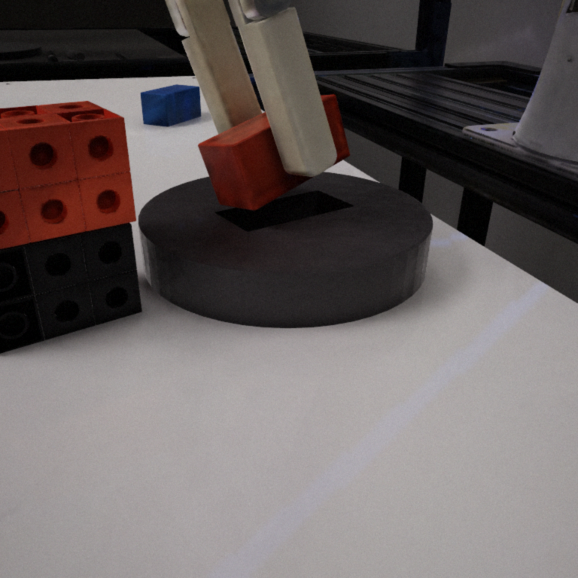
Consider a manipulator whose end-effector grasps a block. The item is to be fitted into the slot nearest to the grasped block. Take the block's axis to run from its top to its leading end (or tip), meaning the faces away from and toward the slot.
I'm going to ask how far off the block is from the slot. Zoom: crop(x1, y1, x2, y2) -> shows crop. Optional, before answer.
crop(80, 60, 350, 330)
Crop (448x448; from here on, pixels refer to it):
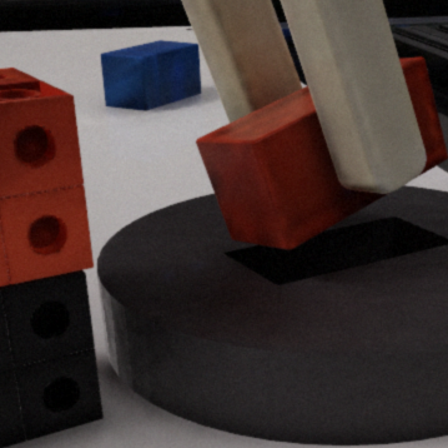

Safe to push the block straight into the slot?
No. Swing the block's top 17° right, pivoting on its leading end. Turn it 5° clockwise, as seen from its top. Then slide it straight in.

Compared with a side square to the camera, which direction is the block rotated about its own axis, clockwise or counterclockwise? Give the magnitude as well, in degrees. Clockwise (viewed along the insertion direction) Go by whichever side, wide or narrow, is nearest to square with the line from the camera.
counterclockwise, 35°
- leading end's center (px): [342, 199]
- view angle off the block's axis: 73°
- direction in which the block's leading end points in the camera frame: [0.28, 0.84, 0.47]
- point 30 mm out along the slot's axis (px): [343, 142]
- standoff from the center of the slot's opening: 14.1 mm
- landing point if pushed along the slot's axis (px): [341, 247]
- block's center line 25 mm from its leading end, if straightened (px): [343, 108]
